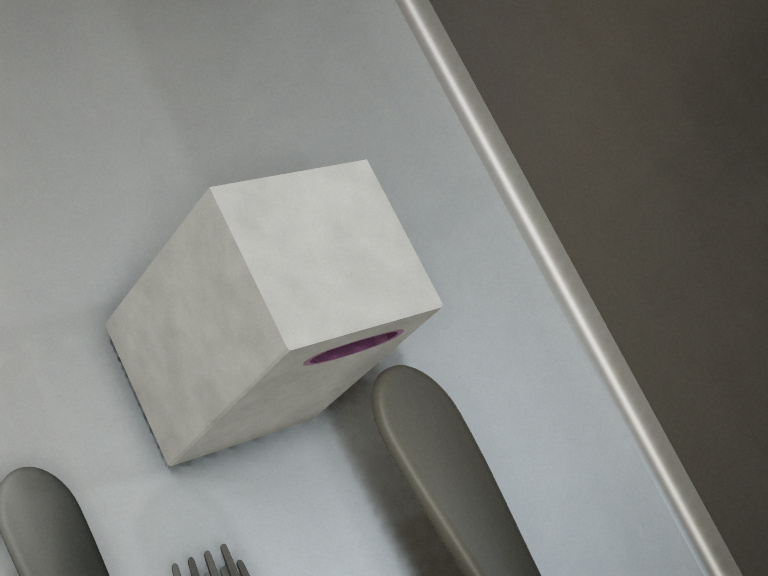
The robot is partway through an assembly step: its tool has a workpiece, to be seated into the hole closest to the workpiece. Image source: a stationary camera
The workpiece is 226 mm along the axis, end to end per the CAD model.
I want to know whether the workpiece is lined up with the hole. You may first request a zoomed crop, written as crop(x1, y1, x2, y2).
crop(260, 226, 610, 576)
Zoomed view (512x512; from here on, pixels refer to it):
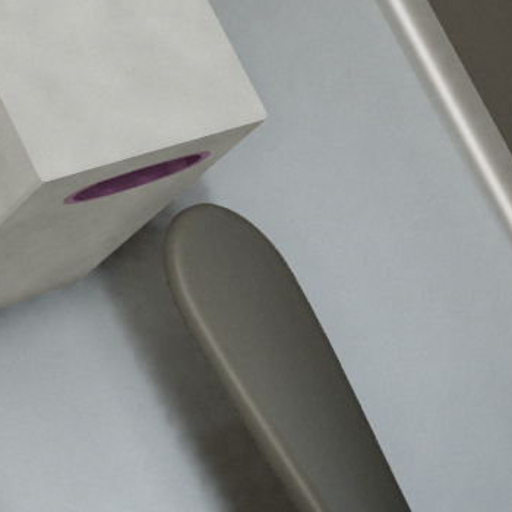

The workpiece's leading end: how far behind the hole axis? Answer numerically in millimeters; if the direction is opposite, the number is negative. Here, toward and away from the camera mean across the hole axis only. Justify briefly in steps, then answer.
Leading end at [189, 206], hole at [137, 178]
Gap along the axis ≈ 6.6 mm
Pushed straight in, it lands at [167, 163]
Its miss has a component of 0.1 px toward the viewer
Scale that way ≈ 1.67 px/mm
Offset = 0.1 / 1.67 = 0.1 mm
So: -0.1

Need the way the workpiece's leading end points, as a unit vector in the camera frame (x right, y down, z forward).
[-0.46, -0.86, 0.24]

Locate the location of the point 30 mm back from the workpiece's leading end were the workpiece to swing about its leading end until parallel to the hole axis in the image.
[292, 409]
